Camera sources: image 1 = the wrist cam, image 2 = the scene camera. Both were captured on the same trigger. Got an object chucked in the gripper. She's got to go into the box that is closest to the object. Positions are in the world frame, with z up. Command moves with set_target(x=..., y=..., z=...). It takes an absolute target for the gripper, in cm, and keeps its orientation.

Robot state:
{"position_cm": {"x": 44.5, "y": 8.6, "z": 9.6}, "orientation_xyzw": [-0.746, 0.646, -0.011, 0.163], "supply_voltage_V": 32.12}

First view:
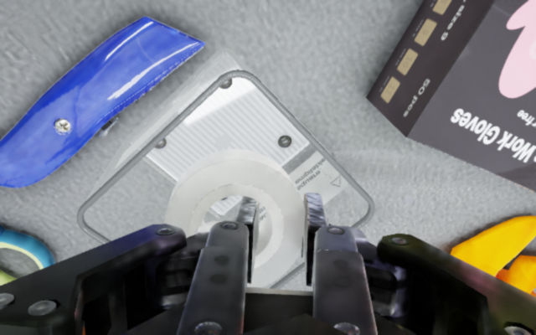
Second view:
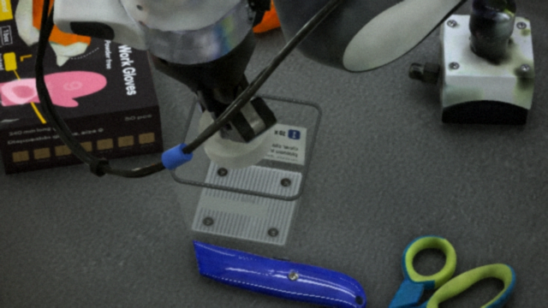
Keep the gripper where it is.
set_target(x=44.5, y=8.6, z=9.6)
